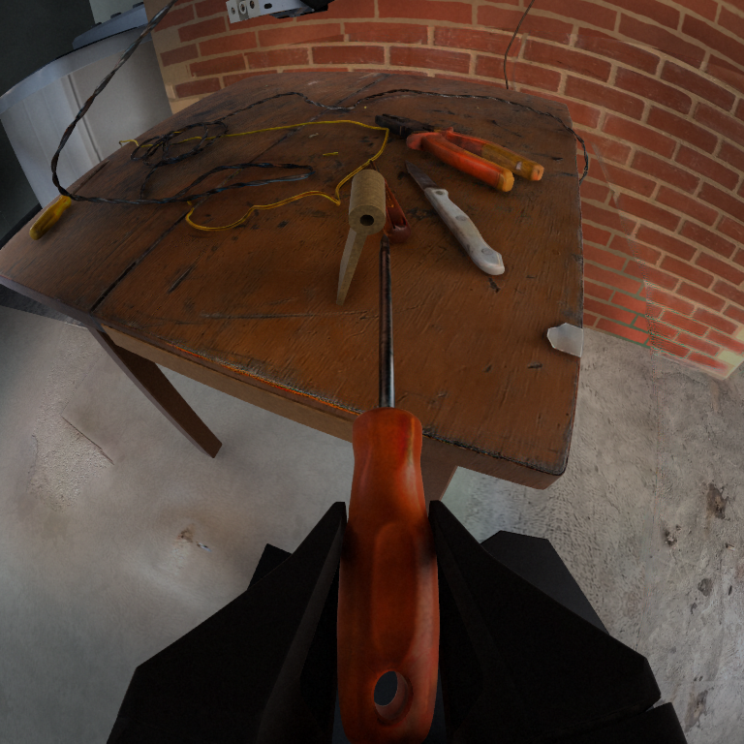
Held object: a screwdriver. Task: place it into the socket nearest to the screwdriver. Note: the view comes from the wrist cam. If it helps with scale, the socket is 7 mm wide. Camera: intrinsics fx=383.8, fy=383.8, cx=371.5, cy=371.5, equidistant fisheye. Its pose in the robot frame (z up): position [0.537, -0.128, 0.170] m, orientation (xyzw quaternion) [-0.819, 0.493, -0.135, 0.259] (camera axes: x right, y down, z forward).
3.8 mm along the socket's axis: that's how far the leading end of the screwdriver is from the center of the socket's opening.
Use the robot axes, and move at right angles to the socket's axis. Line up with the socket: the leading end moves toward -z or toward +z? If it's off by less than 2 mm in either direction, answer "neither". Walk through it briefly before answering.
Move to the right ≈ -8.7 mm, along [0.47, -0.88, -0.03]
Move further from the camera ≈ -6.4 mm, along [-0.02, 0.03, -1.00]
z: -8.7 × -0.03 + -6.4 × -1.0 = 6.7 mm
Answer: +z
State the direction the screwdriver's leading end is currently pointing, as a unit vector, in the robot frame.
[0.88, 0.47, -0.07]
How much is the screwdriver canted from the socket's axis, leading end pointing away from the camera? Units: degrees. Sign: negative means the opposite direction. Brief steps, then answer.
If it were straight, the screwdriver would be seen about 36° from end-on
It's seen about 32° from end-on
Its rear end leans 36 - 32 = 4° nearer to the camera, so its leading end points further from the camera
Answer: 4
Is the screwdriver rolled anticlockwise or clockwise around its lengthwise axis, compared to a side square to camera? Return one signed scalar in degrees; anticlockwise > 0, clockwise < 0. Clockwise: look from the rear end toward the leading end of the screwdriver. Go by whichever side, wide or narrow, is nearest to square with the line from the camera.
-23
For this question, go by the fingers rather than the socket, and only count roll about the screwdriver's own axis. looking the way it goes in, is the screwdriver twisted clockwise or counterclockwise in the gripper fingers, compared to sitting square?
clockwise
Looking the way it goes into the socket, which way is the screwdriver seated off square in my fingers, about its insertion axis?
Clockwise
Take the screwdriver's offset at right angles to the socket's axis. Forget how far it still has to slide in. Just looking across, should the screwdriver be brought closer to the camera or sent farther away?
closer
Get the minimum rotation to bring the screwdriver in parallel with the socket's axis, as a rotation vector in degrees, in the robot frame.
[2, -3, 0]
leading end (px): (384, 234)
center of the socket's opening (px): (366, 220)
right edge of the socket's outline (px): (373, 220)
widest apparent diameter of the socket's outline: 14 px
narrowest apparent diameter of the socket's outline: 11 px
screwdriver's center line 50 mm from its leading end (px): (385, 300)
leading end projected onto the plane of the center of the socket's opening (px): (384, 230)
